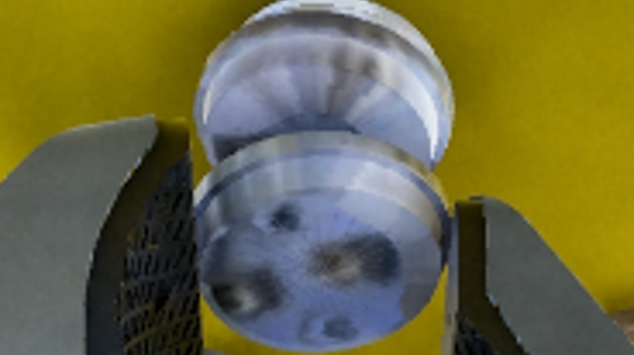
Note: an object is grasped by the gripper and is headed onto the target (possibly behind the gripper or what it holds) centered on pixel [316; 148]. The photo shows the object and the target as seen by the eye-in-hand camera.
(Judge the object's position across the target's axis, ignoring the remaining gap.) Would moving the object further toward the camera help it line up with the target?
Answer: Yes
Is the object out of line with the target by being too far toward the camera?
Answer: No
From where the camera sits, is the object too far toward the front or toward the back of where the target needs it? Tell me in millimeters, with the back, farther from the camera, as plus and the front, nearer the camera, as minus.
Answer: +2.6 mm
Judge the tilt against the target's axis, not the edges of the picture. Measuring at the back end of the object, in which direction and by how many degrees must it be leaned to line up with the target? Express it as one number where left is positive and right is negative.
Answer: +9°
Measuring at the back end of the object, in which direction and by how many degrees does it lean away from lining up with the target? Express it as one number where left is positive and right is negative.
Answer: -9°
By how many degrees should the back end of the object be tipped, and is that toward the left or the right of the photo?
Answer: 9°, toward the left.
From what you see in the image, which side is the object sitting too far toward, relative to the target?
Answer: The right
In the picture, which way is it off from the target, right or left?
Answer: right
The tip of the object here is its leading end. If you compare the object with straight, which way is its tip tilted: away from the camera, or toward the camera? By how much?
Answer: Away from the camera, 2 degrees
